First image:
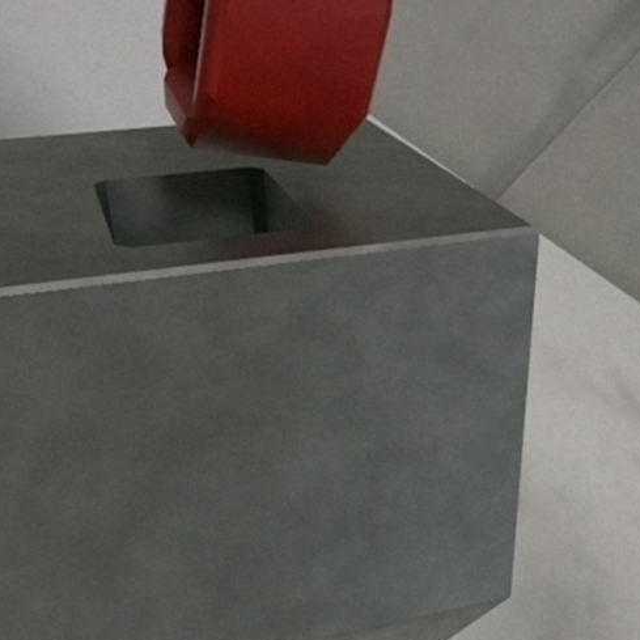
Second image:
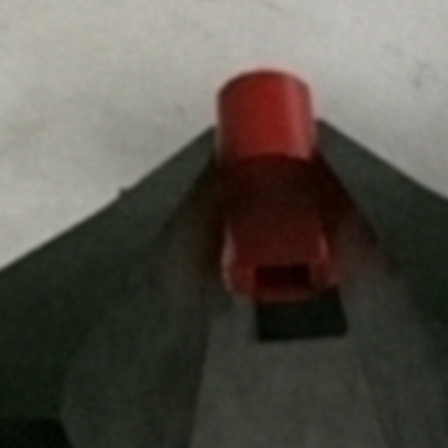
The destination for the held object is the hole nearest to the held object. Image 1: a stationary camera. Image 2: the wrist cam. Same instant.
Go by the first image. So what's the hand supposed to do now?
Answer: Swing the held object's tail end 14° to the left and 5° away from the viewer, pivoting on its leading end. Move the held object 5.9 mm to the left and 1.2 mm toward the viewer. Then guide it straight in.
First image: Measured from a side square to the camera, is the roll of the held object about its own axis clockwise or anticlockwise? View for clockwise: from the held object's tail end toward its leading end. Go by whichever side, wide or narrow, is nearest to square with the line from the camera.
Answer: anticlockwise
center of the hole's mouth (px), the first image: (196, 202)
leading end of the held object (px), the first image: (249, 141)
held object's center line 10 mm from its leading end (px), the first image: (266, 35)
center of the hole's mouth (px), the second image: (288, 298)
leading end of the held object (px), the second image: (281, 267)
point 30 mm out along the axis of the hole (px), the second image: (263, 273)
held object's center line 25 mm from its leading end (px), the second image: (275, 213)
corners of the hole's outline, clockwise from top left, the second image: (230, 261), (342, 251), (349, 336), (234, 344)
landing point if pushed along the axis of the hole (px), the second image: (285, 272)
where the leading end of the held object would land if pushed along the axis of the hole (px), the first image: (253, 196)
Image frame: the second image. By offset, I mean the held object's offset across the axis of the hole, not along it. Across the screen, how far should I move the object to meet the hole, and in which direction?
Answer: 0.7 mm to the right
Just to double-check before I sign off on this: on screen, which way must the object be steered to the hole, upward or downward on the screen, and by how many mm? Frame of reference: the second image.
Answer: Downward, 5.9 mm
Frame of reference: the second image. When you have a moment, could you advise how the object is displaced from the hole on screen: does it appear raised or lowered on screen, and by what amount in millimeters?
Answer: Raised, 5.9 mm
